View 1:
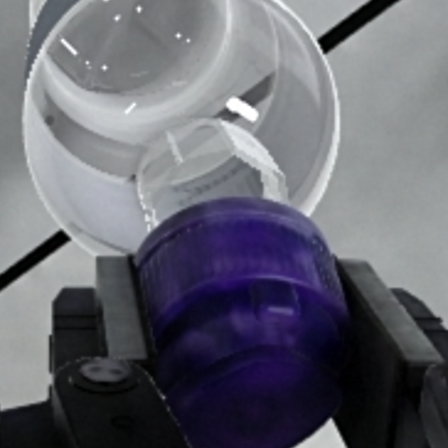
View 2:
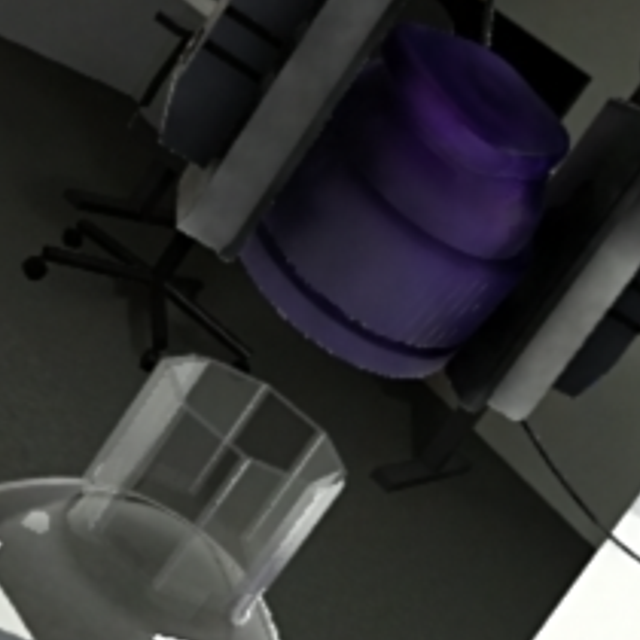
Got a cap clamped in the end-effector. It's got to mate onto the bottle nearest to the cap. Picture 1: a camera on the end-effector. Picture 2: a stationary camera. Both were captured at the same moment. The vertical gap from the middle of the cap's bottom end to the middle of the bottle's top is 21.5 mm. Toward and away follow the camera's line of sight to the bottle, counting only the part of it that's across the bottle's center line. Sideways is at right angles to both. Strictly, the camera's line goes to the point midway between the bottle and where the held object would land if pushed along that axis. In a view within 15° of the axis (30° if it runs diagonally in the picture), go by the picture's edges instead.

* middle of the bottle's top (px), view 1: [218, 218]
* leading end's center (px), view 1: [229, 274]
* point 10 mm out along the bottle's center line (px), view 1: [228, 240]
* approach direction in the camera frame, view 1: [-0.01, -0.33, 0.94]
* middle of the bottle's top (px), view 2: [256, 417]
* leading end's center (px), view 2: [344, 272]
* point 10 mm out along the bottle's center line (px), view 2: [302, 353]
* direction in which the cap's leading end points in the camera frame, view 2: [-0.60, 0.64, 0.49]
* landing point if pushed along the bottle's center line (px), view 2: [244, 413]
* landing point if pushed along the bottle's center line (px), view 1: [208, 223]

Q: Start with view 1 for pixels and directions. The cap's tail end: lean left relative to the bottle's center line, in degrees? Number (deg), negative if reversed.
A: 8

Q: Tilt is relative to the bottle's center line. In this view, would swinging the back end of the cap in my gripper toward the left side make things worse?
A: Yes

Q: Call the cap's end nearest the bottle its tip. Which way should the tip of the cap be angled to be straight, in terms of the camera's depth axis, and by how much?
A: Away from the camera, 17°

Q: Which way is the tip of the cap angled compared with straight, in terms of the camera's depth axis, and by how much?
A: Toward the camera, 17°

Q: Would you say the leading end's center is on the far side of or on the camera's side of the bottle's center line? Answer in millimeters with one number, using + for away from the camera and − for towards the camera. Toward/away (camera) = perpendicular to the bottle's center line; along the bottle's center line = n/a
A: 0

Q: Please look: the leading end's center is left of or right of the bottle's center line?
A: left

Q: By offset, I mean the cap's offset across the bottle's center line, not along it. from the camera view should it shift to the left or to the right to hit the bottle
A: to the right

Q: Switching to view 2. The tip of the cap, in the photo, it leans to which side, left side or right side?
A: left

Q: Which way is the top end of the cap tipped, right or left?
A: It's tipped right.
